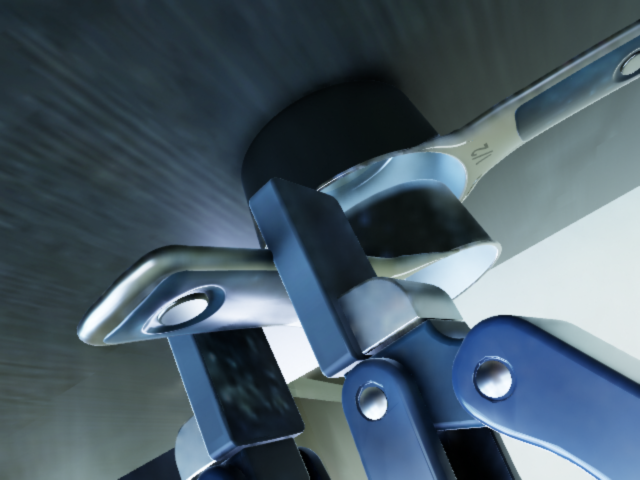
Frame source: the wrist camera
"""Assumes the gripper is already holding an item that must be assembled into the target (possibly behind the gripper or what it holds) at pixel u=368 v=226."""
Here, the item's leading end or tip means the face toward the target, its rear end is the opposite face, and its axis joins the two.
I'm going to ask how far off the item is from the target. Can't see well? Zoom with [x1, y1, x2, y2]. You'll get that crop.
[190, 0, 550, 360]
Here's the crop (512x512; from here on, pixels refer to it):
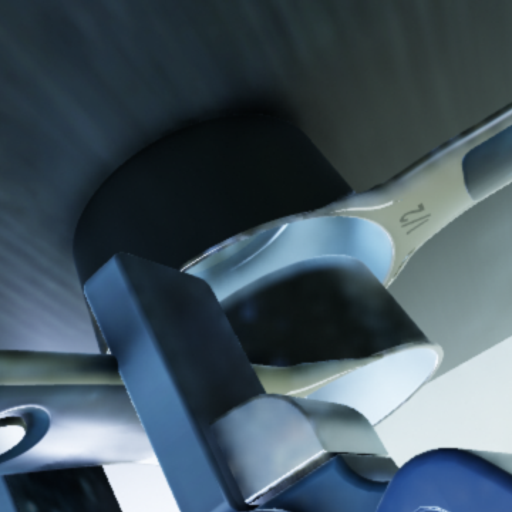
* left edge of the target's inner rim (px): (120, 393)

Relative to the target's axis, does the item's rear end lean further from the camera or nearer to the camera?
further

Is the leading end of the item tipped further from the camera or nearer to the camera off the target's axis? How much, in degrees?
nearer, 4°
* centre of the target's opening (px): (254, 322)

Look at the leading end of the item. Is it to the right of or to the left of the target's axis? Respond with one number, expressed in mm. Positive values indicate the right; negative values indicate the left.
0
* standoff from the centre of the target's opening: 5 mm
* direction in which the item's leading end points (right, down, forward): [-0.46, -0.80, 0.39]
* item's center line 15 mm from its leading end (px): (293, 386)

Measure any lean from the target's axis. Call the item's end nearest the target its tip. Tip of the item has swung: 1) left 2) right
1

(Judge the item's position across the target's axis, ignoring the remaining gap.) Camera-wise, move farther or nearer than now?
Farther
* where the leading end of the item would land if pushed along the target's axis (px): (249, 313)
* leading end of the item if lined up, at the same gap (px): (263, 339)
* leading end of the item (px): (258, 330)
